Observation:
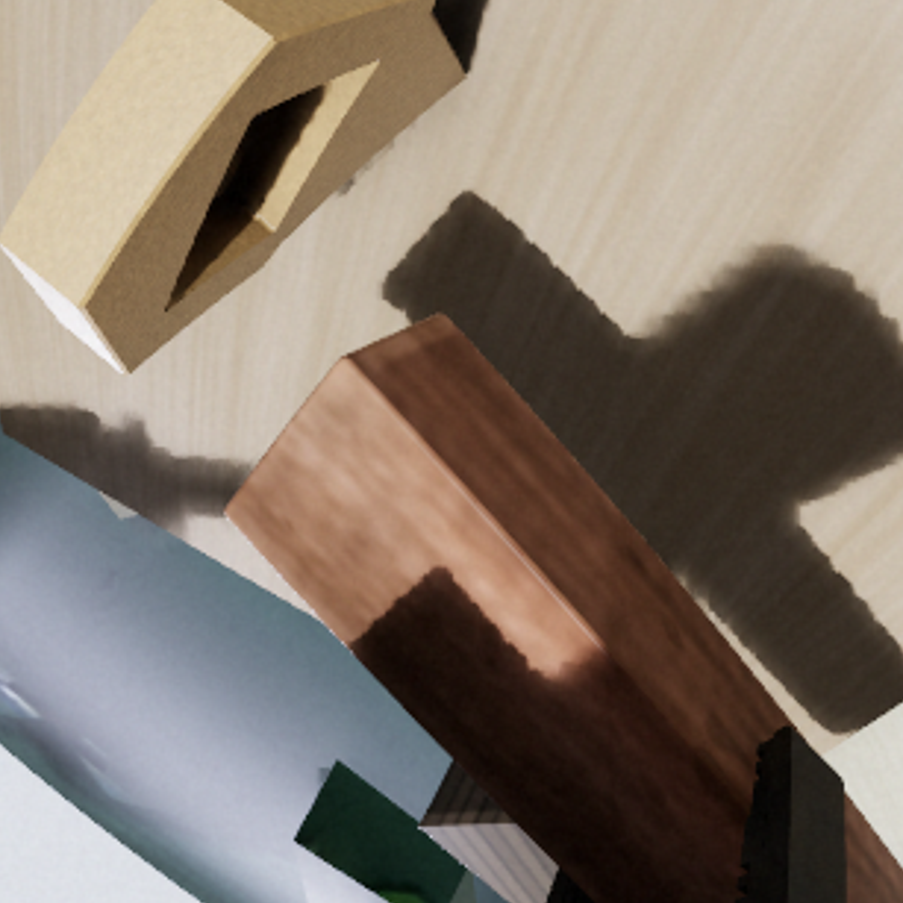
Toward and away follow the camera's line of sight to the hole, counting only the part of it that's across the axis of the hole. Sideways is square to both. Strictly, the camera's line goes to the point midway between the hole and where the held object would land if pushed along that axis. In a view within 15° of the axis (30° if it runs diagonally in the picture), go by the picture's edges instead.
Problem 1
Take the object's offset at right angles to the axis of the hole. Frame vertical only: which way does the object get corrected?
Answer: Toward the top
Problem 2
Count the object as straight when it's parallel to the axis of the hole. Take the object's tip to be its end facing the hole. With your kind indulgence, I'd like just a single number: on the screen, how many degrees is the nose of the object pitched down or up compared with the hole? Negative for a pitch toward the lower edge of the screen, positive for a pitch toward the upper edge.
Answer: +7°
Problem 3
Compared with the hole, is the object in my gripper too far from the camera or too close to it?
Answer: It's too far from the camera.
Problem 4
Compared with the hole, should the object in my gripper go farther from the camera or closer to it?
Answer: It should go closer to the camera.
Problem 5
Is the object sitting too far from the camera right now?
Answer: Yes
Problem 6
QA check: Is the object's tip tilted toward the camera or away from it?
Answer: The tip is tilted 8° away from the camera.
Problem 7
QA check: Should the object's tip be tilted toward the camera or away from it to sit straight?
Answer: The tip should be tilted 8° toward the camera.
